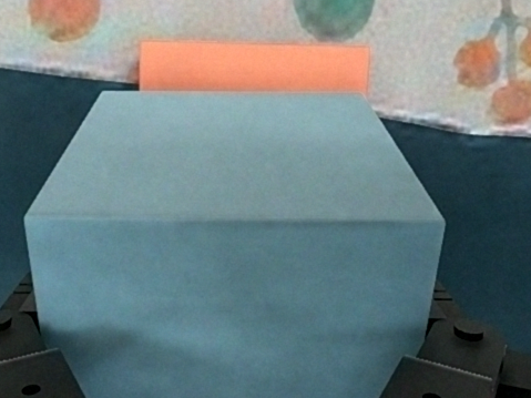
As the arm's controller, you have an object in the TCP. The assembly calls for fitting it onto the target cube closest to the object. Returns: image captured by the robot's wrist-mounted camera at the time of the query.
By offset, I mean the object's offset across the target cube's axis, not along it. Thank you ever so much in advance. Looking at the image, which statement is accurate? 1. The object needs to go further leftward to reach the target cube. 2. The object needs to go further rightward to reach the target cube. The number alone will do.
2
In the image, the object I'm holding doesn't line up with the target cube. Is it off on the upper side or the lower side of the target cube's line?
lower
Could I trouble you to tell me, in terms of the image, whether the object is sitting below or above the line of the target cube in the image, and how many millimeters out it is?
Below, 12.1 mm
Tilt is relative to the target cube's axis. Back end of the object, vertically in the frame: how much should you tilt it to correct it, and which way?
14°, up
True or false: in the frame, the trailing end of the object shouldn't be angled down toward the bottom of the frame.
True
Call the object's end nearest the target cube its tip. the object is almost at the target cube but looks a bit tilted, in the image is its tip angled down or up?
its tip is angled up.
